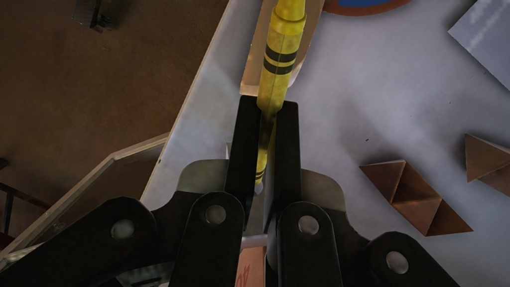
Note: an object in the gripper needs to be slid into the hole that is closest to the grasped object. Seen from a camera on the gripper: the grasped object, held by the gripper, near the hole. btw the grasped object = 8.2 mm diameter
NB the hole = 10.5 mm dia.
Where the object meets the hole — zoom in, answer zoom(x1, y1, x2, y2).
zoom(200, 110, 300, 210)
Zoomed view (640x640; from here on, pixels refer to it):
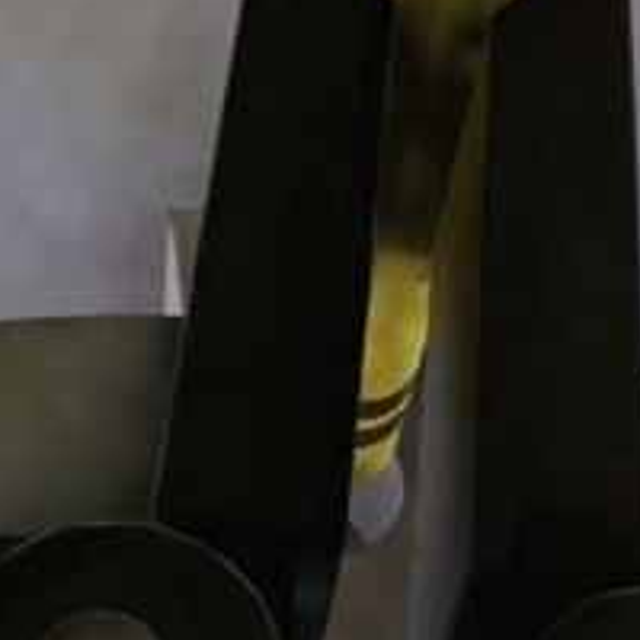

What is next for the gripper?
Swing the object's rear end 4.2° nearer to the camera, pivoting on its leading end. Shift the object 3.2 mm nearer to the camera. Then push it straight in.

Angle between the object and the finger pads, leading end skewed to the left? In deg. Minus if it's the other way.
0.3
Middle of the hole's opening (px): (330, 483)
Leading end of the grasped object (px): (338, 436)
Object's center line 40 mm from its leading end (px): (415, 89)
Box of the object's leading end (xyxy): [281, 386, 395, 488]
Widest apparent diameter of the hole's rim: 148 px
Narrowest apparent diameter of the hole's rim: 138 px
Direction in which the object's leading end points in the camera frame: [-0.11, 0.56, 0.82]
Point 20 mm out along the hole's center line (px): (360, 361)
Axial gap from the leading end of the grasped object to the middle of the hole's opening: 1.1 mm
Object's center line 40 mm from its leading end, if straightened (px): (413, 135)
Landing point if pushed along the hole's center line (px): (337, 442)
